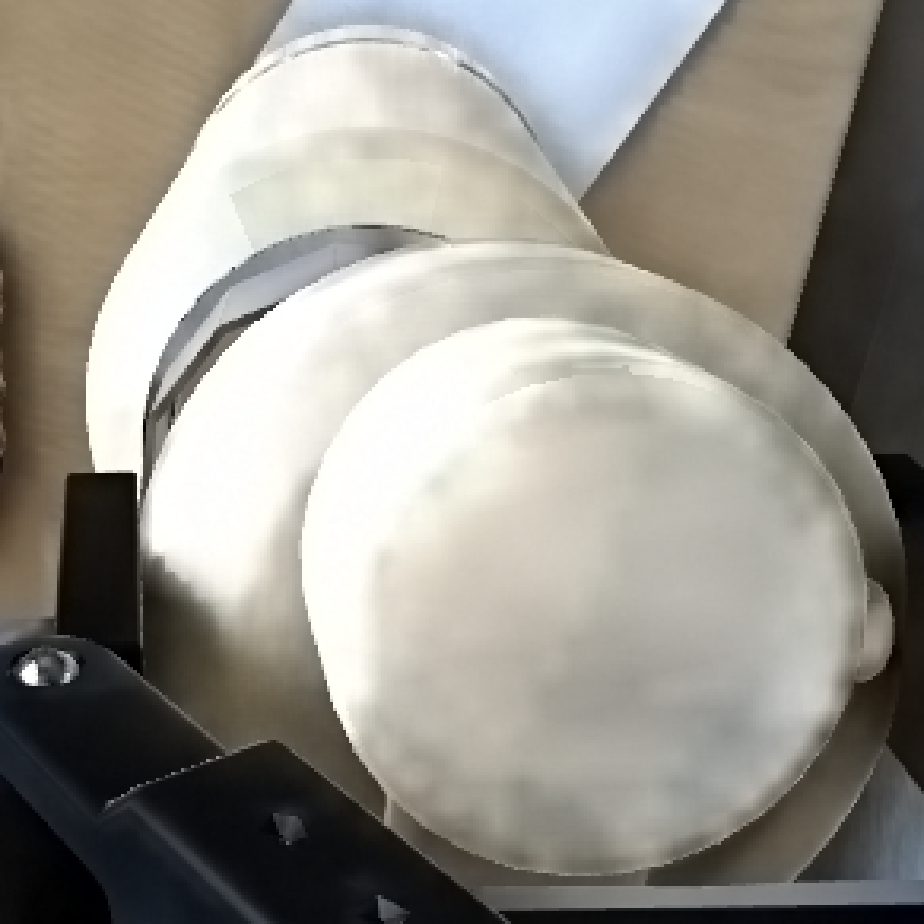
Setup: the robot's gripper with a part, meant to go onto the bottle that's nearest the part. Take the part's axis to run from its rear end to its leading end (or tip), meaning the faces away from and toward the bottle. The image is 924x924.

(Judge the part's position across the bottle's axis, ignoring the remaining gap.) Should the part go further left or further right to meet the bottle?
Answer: left
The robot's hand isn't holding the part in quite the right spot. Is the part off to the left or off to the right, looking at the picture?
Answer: It's off to the right.
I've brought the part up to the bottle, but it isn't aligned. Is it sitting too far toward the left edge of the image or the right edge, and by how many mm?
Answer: The right edge, 12.2 mm
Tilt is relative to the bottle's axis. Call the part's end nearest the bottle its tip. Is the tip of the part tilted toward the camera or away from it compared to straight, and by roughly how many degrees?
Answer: Away from the camera, 5.1°
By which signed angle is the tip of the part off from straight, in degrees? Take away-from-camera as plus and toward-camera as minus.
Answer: +5.1°
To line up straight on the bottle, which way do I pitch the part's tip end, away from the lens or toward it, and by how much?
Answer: Toward the lens, 5.1°
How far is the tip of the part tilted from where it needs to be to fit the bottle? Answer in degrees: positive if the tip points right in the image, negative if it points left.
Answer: -7.2°
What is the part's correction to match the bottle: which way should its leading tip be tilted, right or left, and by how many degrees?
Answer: Right, 7.2 degrees
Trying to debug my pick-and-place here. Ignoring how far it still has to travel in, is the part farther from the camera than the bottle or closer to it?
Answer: Closer
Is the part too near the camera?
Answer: Yes
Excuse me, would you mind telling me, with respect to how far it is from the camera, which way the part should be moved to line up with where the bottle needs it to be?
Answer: Farther from the camera
